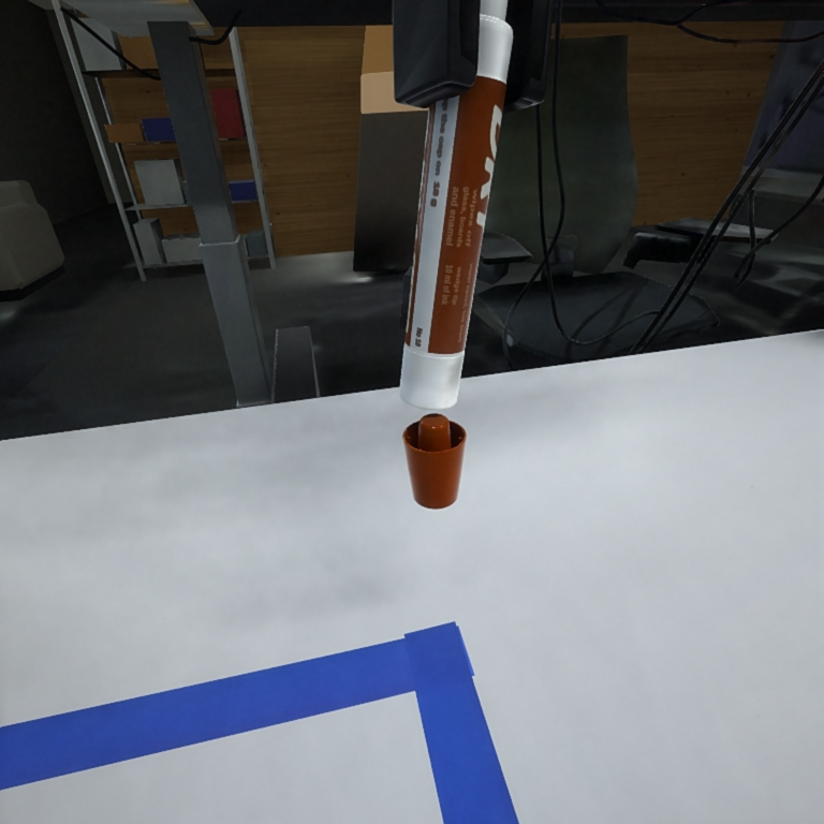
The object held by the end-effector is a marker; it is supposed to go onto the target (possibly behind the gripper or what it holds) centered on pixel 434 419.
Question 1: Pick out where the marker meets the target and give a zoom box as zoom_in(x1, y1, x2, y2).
zoom_in(320, 260, 510, 450)
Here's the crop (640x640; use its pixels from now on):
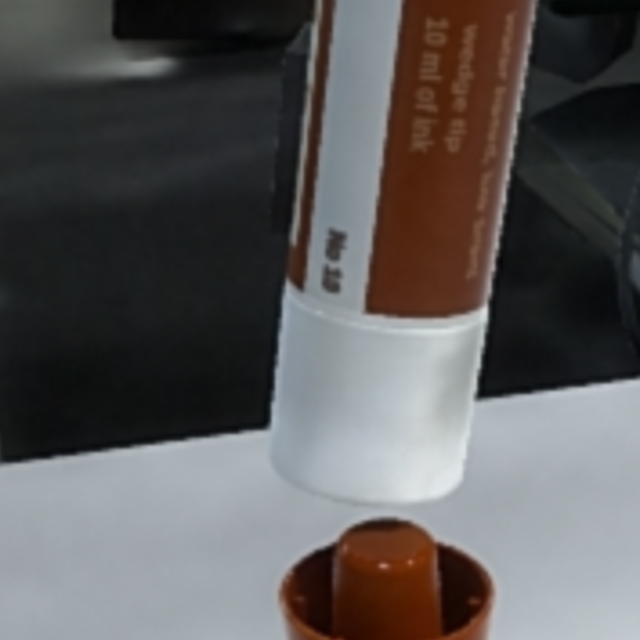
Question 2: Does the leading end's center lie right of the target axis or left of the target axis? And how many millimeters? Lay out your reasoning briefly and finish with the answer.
Leading end at (364, 466), target at (385, 539)
Gap along the axis ≈ 2.6 mm
Pushed straight on, it lands at (365, 490)
Its miss has a component of 19.2 px left
Scale that way ≈ 11.19 px/mm
Offset = 19.2 / 11.19 = 1.7 mm
Answer: Left, 1.7 mm
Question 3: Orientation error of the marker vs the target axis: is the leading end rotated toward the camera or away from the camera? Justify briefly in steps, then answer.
If it were straight, the marker would be seen about 61° from end-on
It's seen about 66° from end-on
Its top leans 66 - 61 = 5° away from the camera, so its leading end points toward the camera
Answer: Toward
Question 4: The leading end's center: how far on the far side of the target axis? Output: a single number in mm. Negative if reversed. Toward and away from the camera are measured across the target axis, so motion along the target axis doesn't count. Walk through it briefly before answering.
Leading end at (364, 466), target at (385, 539)
Gap along the axis ≈ 2.6 mm
Pushed straight on, it lands at (365, 490)
Its miss has a component of 49.2 px away from the camera
Scale that way ≈ 5.66 px/mm
Offset = 49.2 / 5.66 = 8.7 mm
Answer: 8.7
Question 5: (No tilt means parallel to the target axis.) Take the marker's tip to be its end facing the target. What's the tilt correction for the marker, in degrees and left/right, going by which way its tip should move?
8° right
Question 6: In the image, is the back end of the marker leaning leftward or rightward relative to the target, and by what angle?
Rightward, 8°
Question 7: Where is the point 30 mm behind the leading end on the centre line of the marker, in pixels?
(407, 138)
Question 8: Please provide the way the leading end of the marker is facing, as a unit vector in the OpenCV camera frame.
[-0.10, 0.89, 0.43]
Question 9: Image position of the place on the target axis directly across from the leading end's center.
(384, 514)
